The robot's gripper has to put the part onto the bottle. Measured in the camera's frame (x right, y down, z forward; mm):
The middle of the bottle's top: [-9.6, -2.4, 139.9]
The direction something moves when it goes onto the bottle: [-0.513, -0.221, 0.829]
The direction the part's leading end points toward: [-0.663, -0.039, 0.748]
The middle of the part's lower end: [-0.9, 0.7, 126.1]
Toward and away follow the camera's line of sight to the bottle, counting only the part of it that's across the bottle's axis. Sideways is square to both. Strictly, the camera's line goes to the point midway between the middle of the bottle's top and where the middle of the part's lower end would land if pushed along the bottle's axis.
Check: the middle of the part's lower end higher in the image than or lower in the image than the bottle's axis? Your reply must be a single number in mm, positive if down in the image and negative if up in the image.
-0.6

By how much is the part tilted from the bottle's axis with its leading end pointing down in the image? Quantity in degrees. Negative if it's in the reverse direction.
13

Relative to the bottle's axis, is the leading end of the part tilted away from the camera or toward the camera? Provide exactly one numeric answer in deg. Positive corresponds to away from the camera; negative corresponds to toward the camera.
-6
